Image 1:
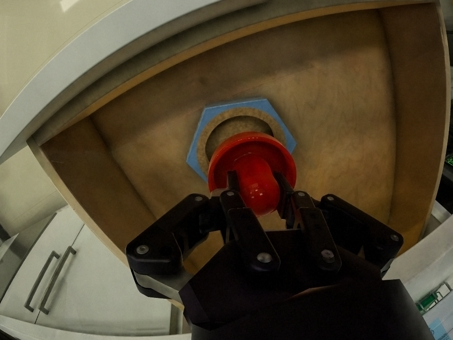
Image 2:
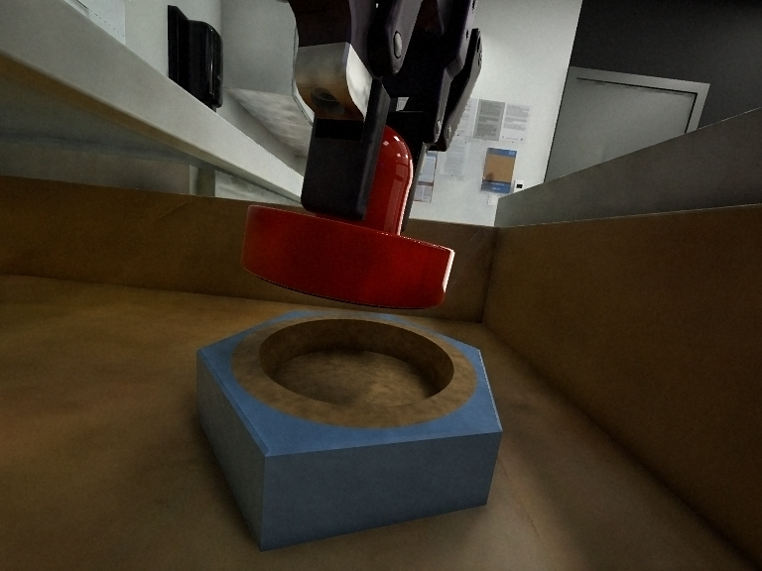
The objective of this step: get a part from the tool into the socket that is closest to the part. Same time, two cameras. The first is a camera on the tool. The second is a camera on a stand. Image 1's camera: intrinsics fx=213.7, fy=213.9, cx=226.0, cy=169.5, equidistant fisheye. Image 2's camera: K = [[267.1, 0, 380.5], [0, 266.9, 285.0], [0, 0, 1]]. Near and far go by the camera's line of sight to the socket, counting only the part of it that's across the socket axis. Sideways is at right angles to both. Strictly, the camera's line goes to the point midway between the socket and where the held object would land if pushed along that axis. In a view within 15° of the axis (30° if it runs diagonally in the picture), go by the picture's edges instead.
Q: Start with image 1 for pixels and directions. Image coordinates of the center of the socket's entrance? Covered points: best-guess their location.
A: [242, 152]

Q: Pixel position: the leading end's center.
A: [250, 171]

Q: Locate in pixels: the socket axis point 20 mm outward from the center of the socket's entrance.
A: [246, 161]

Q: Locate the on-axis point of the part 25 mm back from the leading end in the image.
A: [254, 184]

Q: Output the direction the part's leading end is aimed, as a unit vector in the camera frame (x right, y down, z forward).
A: [-0.03, -0.39, 0.92]

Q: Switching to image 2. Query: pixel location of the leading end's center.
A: [347, 280]

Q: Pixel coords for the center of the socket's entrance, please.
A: [359, 348]

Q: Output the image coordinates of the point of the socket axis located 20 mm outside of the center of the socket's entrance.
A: [364, 301]

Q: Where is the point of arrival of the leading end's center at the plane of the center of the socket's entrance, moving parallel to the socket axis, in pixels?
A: [340, 346]

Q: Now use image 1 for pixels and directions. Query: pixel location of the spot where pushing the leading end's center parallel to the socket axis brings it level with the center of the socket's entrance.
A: [245, 158]

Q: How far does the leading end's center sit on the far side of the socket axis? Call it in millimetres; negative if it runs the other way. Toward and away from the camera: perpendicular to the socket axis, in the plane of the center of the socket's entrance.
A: 7.7

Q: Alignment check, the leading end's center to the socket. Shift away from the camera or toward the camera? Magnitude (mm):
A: 7.7 mm toward

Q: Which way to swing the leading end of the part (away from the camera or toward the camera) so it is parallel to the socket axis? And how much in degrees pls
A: 5 degrees toward

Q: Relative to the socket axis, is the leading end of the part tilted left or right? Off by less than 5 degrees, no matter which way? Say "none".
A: none

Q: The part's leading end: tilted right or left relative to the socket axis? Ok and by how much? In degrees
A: 1 degree right

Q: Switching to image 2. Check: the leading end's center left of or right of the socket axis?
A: left

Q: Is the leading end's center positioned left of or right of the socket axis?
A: left
